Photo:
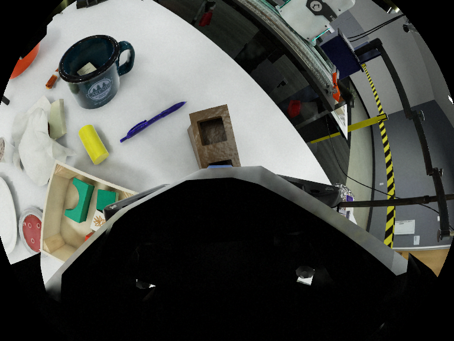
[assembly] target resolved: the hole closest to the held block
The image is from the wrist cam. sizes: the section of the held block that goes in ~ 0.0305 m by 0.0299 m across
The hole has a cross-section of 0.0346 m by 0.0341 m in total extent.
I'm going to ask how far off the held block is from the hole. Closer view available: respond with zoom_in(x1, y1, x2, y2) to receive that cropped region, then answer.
zoom_in(170, 130, 270, 230)
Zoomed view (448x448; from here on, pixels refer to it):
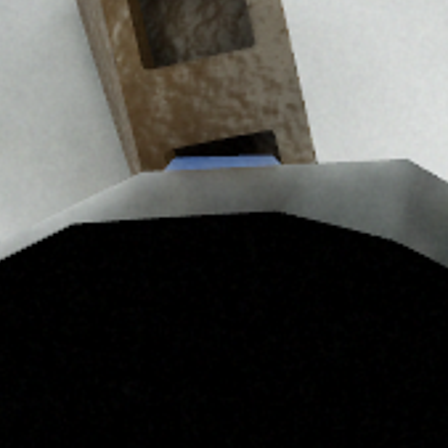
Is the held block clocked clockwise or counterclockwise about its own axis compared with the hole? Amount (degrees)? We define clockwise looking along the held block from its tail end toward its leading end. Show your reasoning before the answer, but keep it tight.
Across its leading end, its midline runs from [173, 211] to [278, 206]
Matched to the hole, that would run from [175, 220] to [277, 197]
So it's rolled about 10° clockwise
Answer: 10° clockwise
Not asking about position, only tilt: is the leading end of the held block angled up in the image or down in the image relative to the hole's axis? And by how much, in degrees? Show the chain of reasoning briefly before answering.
Leading end at [226, 208]
10 mm back along its center line: [226, 214]
If it were straight, that would be at [223, 217]
The difference has a component of 3.3 px up in the image
At about 3.58 px/mm, that's 3.3 / 3.58 = 0.9 mm
Its tail end leans asin(0.9 / 10) = 5° that way, so its leading end points down in the image
Answer: 5° down
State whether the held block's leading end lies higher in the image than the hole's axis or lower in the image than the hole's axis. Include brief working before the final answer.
Leading end at [226, 208], hole at [231, 194]
Gap along the axis ≈ 11.7 mm
Pushed straight in, it lands at [229, 199]
Its miss has a component of 5.1 px down in the image
Scale that way ≈ 3.25 px/mm
Offset = 5.1 / 3.25 = 1.6 mm
Answer: lower
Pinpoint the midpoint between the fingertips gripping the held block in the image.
[226, 229]
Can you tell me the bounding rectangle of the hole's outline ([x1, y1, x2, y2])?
[162, 126, 299, 259]
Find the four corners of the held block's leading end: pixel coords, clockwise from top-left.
[171, 158], [276, 153], [280, 258], [177, 263]
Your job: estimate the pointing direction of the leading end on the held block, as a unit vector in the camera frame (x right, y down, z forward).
[-0.03, -0.10, 0.99]
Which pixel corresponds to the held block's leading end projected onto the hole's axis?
[228, 203]
